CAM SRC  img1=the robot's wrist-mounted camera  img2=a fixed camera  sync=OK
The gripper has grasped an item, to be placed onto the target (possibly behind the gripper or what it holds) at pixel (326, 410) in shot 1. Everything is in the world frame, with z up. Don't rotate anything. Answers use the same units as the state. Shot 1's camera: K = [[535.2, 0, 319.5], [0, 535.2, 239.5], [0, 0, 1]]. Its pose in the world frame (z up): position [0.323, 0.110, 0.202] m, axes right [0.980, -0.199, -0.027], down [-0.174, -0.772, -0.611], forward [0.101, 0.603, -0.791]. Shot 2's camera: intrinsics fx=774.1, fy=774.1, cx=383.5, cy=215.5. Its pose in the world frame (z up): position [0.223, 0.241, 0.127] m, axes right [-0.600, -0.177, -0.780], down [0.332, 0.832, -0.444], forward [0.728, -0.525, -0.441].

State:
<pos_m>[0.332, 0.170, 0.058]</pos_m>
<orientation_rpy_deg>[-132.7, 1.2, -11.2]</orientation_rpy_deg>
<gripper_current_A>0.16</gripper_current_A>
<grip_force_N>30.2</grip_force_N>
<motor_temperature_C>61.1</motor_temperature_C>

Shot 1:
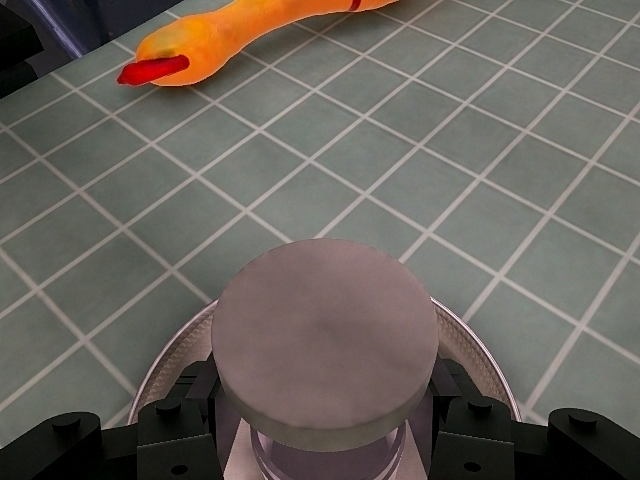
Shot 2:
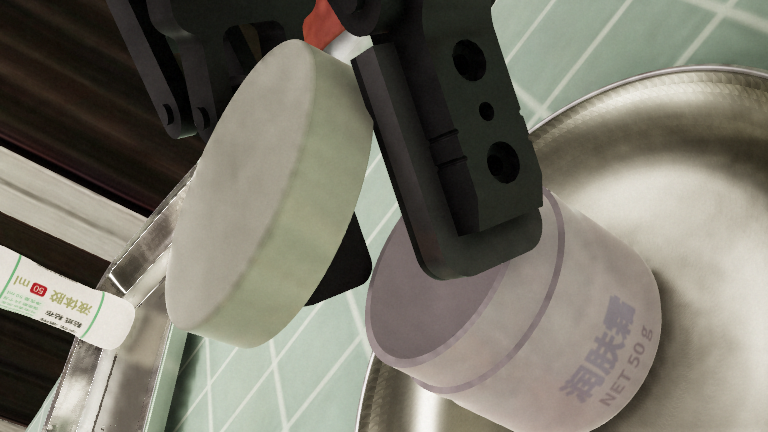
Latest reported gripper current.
0.16 A
